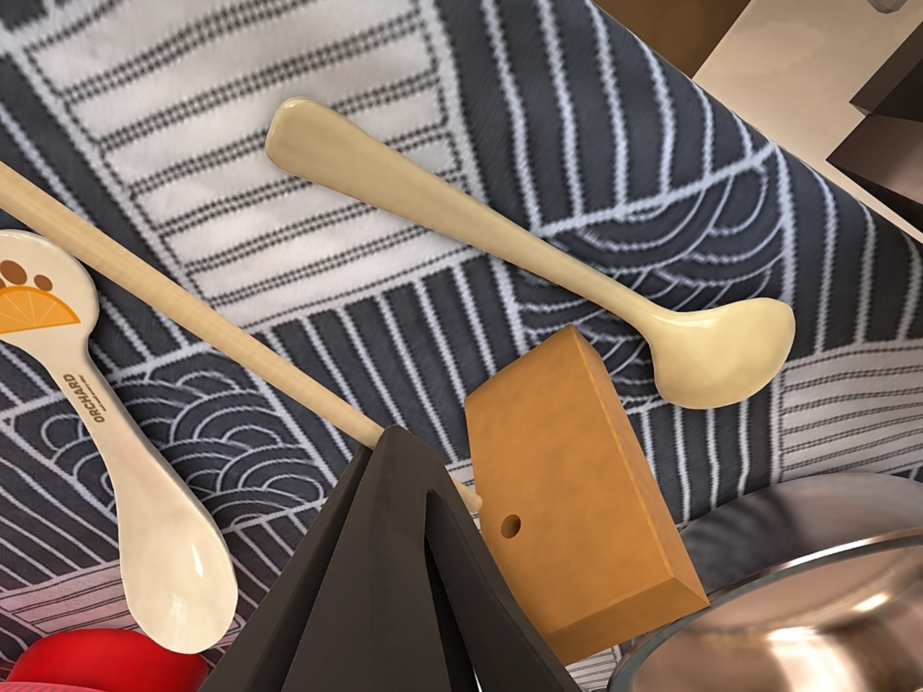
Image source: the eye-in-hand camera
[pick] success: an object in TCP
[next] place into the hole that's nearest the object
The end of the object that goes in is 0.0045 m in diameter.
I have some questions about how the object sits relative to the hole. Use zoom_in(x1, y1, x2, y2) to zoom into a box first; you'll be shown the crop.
zoom_in(440, 490, 540, 590)
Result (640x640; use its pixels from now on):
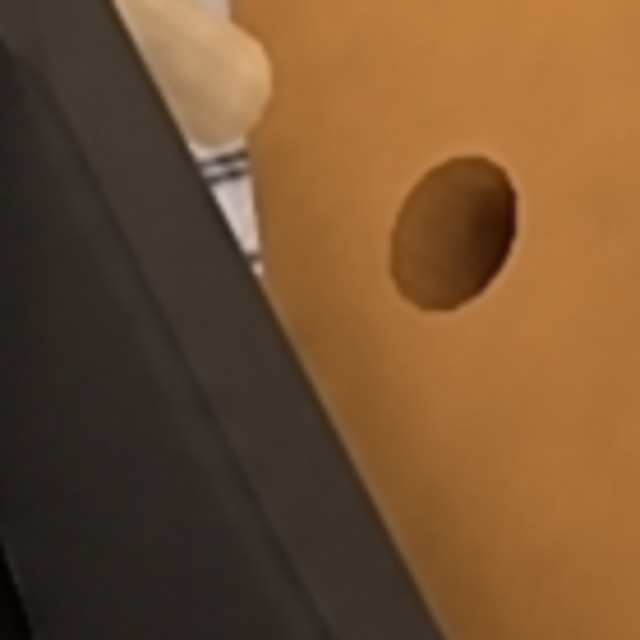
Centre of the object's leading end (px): (230, 98)
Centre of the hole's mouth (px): (452, 232)
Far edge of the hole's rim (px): (403, 200)
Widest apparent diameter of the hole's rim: 165 px
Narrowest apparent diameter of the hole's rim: 117 px
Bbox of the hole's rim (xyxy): [389, 155, 517, 311]
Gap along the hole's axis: 11.0 mm
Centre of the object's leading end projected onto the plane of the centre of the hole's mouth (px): (416, 221)

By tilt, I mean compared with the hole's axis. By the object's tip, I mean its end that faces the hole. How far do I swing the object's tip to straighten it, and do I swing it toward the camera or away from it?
5°, toward the camera

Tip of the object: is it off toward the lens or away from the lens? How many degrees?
Away from the lens, 5°

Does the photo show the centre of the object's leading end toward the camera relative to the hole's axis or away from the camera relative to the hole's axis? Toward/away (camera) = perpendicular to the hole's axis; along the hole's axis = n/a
Away

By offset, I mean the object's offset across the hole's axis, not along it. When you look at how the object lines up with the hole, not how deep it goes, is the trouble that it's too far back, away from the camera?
Yes
